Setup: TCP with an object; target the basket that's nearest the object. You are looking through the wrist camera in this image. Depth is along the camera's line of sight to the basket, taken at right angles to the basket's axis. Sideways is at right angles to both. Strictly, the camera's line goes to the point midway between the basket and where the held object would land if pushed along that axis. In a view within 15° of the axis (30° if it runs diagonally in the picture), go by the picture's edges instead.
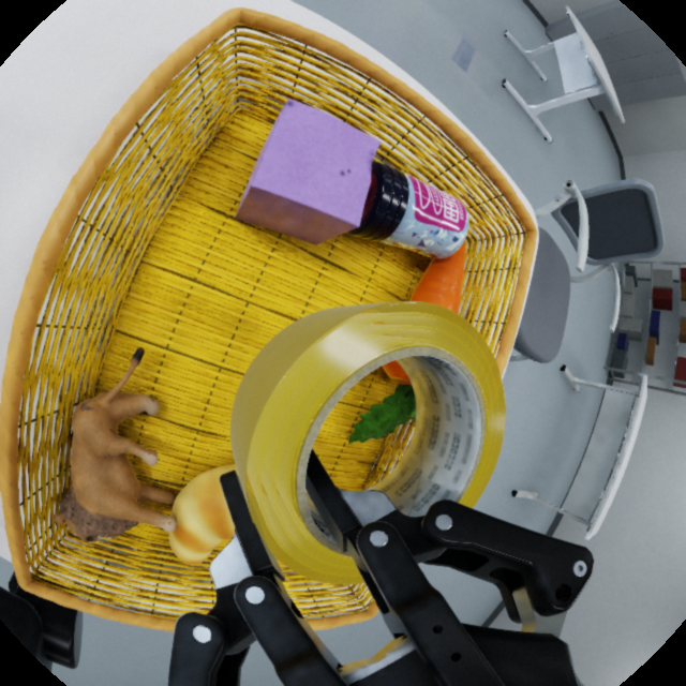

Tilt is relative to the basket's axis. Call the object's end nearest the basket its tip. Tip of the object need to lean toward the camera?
Yes
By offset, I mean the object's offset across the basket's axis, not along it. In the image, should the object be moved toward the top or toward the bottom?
Top
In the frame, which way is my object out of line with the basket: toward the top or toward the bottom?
bottom
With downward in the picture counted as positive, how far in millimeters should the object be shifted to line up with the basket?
-3.8 mm
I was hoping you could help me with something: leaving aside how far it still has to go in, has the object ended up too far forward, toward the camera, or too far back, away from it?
back
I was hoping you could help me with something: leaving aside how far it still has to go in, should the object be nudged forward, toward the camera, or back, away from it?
forward
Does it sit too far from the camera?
Yes.
